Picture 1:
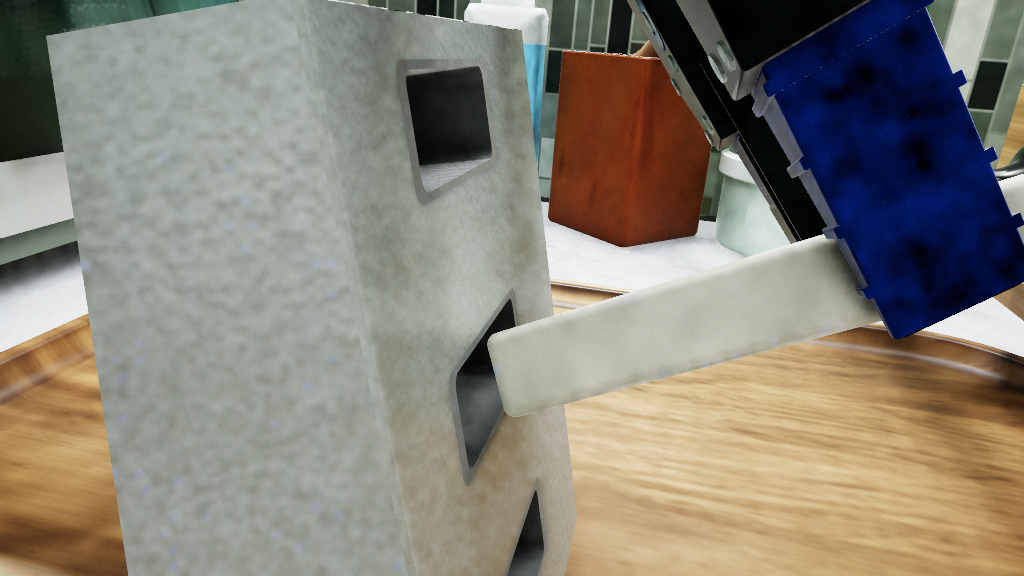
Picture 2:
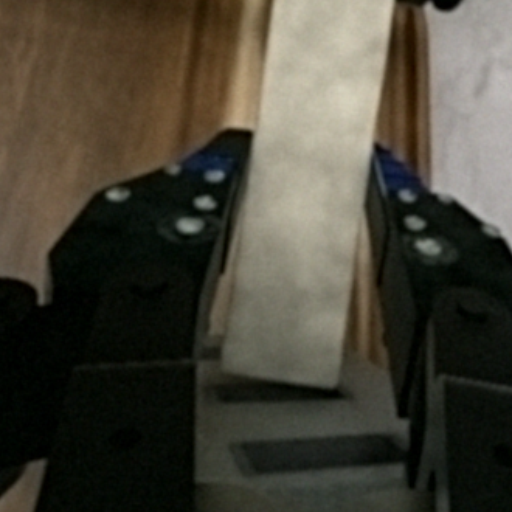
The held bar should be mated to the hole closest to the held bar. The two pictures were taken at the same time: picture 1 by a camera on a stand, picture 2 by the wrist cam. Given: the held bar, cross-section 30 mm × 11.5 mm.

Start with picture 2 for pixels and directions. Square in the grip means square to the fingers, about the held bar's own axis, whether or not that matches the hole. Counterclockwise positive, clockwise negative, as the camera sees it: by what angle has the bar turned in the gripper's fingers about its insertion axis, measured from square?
-8°
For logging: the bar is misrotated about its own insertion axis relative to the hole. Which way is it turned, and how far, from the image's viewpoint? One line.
clockwise 22 degrees
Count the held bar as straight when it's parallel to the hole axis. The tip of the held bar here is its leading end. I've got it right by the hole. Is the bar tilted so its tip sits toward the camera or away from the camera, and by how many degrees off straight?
Tip away from the camera, 14°
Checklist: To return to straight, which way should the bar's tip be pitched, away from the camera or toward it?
The tip should be pitched 14° toward the camera.
